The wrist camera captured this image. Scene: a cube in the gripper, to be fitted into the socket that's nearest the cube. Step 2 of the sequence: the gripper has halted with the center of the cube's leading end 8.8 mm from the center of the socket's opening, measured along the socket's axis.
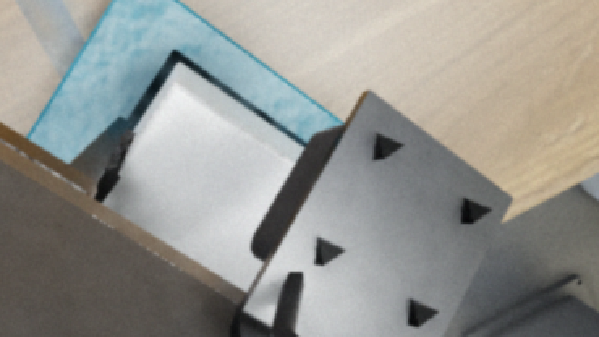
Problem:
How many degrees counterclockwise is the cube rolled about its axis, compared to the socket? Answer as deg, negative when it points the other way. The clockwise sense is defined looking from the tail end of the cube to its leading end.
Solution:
+0.6
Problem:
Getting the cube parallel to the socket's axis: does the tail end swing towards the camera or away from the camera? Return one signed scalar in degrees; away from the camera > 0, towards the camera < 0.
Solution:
-0.3
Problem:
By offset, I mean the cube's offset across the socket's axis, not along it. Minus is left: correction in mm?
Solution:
-1.2 mm
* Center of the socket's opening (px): [199, 180]
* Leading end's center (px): [204, 187]
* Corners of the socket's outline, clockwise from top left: [173, 48], [325, 156], [221, 296], [69, 206]
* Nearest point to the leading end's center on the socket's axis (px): [200, 186]
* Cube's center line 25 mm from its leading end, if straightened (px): [210, 207]
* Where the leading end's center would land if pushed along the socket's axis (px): [202, 181]
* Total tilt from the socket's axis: 2.9°
